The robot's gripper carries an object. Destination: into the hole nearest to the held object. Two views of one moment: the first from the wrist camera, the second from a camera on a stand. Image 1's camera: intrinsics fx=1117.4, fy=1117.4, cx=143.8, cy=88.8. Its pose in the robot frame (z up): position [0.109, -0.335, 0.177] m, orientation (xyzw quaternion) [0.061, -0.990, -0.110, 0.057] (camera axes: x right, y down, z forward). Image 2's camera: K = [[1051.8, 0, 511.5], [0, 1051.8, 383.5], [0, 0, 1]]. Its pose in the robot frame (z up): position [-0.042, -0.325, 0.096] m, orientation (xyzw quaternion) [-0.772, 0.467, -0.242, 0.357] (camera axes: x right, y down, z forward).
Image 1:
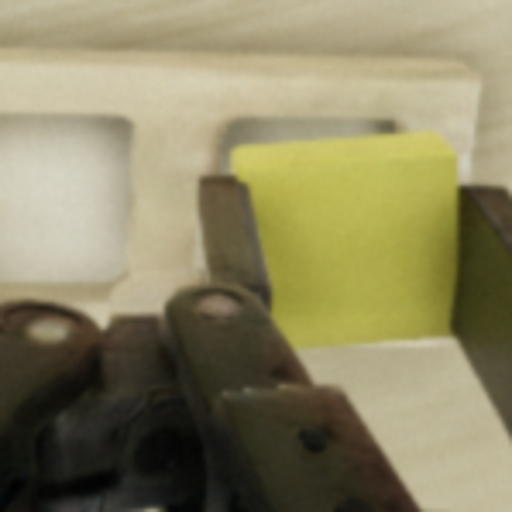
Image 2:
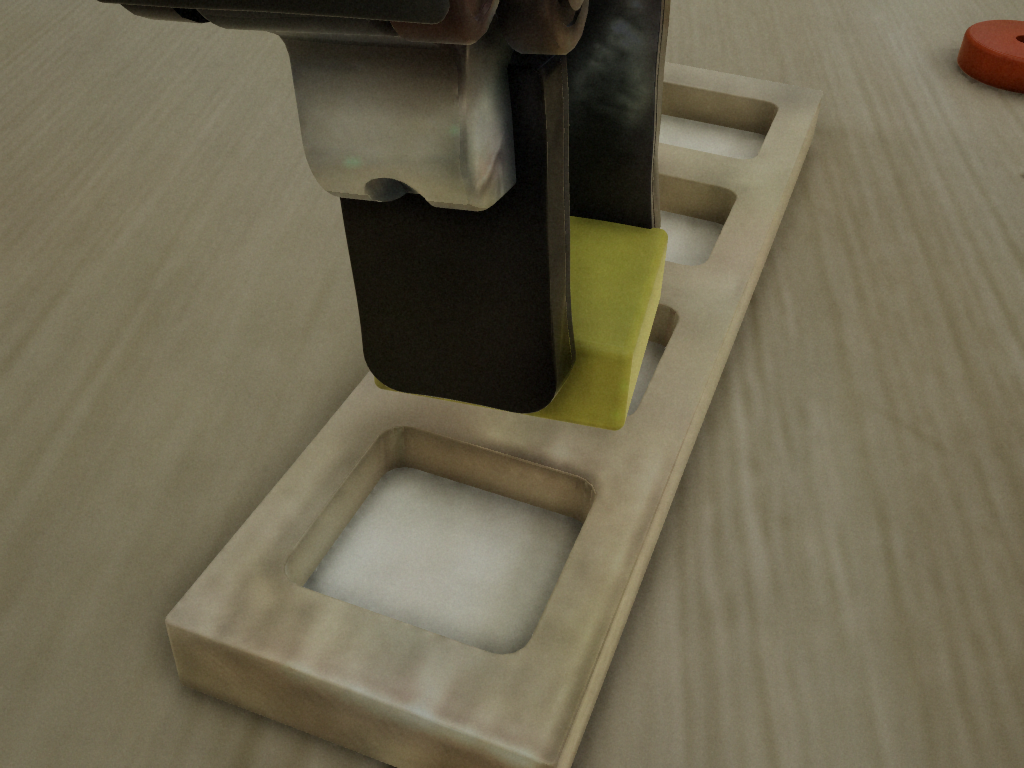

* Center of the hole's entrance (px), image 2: [447, 526]
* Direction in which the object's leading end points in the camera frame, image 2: [-0.04, 0.83, 0.56]
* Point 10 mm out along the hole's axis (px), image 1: [325, 230]

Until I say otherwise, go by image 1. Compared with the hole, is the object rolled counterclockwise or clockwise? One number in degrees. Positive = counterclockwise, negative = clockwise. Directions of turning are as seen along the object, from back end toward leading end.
7

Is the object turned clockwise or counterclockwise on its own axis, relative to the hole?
Counterclockwise

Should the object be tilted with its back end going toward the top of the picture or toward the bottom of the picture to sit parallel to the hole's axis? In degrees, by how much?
Up, 2 degrees
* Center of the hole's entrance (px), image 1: [311, 212]
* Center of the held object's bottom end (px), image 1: [337, 227]
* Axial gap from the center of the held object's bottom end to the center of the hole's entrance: 32 mm
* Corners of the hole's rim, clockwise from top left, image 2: [390, 419], [604, 483], [519, 662], [272, 575]
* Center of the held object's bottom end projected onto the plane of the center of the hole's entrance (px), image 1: [289, 166]
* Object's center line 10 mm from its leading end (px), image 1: [350, 253]
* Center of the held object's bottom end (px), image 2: [526, 342]
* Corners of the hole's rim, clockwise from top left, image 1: [222, 115], [414, 119], [395, 303], [210, 302]

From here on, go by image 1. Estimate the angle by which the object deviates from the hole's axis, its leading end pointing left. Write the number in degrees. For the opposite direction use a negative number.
-4

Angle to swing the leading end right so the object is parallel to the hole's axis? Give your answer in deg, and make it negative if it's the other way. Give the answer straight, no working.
-4
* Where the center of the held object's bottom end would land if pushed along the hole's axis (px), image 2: [516, 522]

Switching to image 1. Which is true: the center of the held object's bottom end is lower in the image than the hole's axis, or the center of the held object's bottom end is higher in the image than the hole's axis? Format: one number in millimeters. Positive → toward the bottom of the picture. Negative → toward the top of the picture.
-9

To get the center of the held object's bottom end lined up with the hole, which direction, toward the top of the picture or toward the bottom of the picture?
Down

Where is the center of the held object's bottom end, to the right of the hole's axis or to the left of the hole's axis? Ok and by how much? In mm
Left, 4 mm

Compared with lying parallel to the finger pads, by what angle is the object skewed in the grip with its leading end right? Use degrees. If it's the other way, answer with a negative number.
0
